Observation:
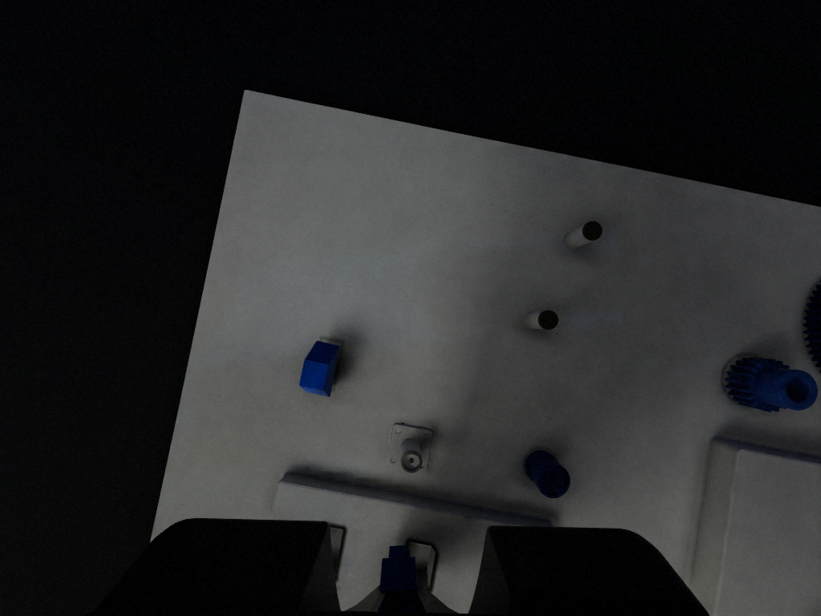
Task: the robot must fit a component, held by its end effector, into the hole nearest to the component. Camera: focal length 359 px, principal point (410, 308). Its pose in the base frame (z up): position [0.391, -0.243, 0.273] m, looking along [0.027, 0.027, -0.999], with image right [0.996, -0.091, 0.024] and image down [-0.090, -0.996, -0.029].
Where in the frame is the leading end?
(400, 566)
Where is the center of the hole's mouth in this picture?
(418, 568)
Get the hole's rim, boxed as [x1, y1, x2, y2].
[401, 542, 435, 594]
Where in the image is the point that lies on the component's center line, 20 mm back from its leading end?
(400, 608)
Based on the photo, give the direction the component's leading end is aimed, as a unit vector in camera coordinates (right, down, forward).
[-0.02, 0.02, 1.00]
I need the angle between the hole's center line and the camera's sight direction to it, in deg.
34°
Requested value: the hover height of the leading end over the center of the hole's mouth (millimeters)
5.3 mm
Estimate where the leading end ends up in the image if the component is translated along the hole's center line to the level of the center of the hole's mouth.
(400, 557)
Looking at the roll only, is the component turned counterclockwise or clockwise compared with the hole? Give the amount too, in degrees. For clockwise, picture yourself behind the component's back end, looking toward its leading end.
Counterclockwise, 14°
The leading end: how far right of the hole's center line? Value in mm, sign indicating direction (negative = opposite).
-7.2
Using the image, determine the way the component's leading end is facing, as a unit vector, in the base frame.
[0.01, 0.01, -1.00]
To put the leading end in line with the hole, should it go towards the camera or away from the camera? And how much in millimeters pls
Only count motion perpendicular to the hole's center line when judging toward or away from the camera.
Away, 4.8 mm
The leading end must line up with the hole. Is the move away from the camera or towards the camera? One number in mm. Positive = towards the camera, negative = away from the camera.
-4.8
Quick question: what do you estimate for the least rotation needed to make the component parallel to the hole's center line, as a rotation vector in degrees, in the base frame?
[-1, 1, 0]
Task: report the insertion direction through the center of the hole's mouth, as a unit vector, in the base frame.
[0.00, 0.00, -1.00]
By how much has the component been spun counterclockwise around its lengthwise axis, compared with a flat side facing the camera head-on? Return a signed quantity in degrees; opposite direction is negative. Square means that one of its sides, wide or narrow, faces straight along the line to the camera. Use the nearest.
4
